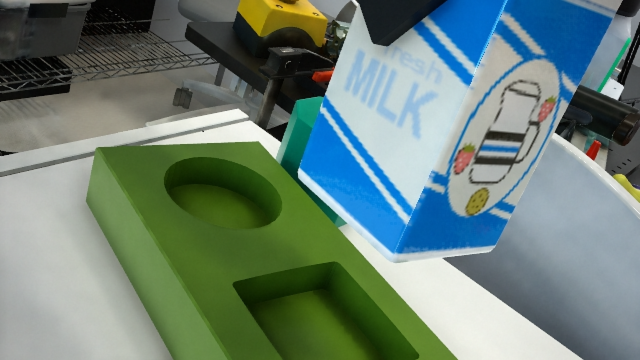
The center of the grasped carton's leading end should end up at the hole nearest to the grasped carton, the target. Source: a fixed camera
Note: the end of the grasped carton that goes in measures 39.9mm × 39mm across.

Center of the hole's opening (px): (325, 319)
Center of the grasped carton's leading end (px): (392, 216)
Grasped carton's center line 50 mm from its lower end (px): (473, 29)
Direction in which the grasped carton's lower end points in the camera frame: [-0.33, 0.87, 0.37]
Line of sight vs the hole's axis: 50.1°
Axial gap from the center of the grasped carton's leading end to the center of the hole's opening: 35.3 mm
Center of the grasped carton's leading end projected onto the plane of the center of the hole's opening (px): (344, 314)
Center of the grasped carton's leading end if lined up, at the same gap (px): (373, 219)
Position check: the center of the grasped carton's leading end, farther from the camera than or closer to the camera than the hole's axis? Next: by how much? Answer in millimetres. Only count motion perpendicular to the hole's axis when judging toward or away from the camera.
Farther, 5.7 mm
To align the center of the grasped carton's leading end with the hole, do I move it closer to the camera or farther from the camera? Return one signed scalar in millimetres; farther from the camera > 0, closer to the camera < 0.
-5.7
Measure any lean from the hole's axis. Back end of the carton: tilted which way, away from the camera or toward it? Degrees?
Away from the camera, 6.5°
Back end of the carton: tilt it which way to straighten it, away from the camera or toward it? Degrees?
Toward the camera, 6.5°
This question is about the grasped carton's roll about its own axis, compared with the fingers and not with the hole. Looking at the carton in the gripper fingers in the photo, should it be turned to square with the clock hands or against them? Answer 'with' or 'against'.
against
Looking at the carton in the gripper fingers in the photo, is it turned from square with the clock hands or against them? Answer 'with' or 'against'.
with
